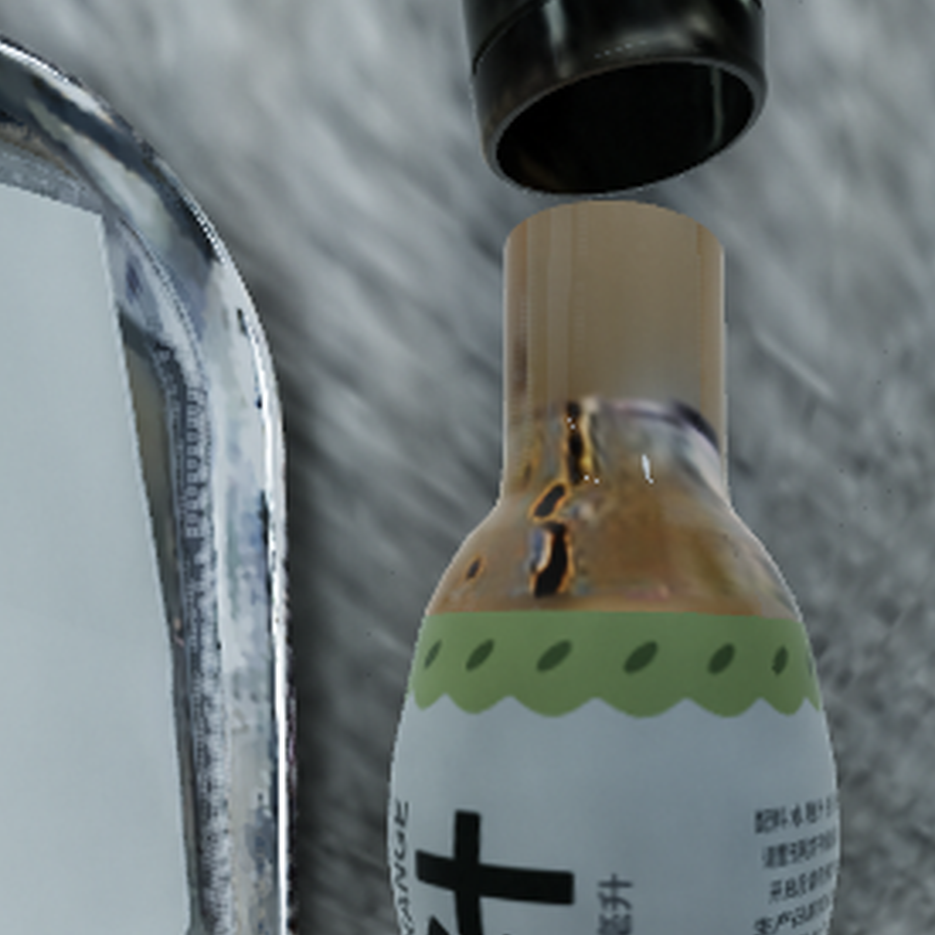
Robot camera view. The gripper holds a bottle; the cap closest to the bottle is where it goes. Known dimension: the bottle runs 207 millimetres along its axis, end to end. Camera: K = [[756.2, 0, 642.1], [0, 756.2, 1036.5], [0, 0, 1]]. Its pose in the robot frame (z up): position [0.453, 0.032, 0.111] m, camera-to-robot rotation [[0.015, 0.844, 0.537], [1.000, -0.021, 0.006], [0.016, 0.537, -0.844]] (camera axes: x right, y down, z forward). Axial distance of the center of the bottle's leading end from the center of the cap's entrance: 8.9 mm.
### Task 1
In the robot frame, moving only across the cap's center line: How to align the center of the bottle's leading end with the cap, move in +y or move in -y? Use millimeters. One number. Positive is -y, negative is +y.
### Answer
-2.5

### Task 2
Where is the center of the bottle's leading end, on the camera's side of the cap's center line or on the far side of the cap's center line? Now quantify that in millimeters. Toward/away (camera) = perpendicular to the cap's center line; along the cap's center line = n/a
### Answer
2.4 mm to the far side

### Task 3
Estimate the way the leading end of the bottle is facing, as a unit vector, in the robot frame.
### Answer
[-0.99, 0.03, -0.11]

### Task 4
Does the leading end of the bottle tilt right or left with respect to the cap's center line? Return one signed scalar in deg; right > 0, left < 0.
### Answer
9

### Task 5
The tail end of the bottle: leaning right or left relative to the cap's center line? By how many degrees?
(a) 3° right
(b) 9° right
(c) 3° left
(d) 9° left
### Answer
d

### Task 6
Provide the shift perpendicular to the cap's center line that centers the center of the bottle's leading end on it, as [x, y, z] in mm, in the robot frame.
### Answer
[-0.3, 2.5, 2.5]

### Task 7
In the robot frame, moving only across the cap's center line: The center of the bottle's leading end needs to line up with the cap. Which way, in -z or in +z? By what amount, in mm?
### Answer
2.5 mm +z

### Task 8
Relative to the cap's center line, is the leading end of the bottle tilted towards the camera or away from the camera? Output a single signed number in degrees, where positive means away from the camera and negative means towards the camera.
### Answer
7

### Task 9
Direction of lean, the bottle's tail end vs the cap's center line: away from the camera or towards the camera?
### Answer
Towards

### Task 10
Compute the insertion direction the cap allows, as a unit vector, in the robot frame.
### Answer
[-0.99, -0.12, 0.00]

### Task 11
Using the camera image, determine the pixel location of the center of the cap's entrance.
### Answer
(623, 136)

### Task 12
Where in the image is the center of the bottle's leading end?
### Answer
(614, 259)

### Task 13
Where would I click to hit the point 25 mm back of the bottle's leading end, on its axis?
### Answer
(615, 511)

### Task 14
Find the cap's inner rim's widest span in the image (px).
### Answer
265

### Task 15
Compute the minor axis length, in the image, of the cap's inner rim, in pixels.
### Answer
118

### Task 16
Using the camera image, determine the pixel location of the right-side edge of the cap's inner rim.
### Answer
(754, 108)

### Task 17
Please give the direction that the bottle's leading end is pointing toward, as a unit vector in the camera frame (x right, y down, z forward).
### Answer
[0.01, -0.90, -0.44]

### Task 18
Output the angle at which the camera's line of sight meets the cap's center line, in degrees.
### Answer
73

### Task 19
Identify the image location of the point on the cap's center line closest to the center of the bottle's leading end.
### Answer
(635, 248)

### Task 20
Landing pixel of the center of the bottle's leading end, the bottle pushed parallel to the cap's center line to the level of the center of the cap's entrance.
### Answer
(602, 151)

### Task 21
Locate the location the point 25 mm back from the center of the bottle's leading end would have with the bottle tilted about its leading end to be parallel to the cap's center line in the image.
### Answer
(643, 511)
